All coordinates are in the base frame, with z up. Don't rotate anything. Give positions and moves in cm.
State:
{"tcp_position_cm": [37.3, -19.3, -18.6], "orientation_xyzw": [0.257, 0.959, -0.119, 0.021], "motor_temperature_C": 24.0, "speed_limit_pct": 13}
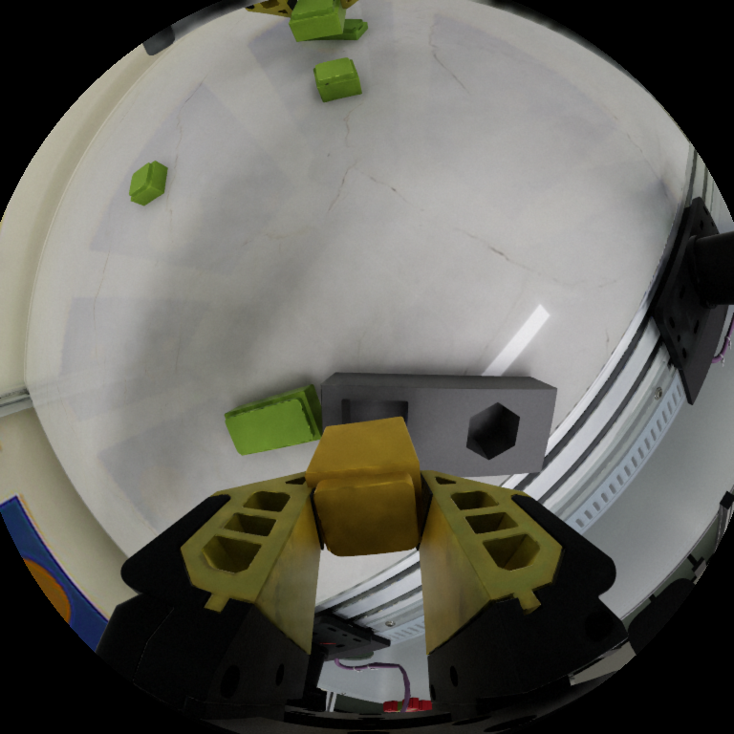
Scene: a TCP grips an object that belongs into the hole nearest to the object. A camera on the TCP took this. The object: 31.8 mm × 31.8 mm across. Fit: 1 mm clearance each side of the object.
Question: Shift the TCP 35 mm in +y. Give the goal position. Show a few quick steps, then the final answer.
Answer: Now at [37.3, -19.3, -18.6]
Move by [0.0, 3.5, 0.0]
x: 37.3 + 0.0 = 37.3
y: -19.3 + 3.5 = -15.8
z: -18.6 + 0.0 = -18.6
Final answer: [37.3, -15.8, -18.6]
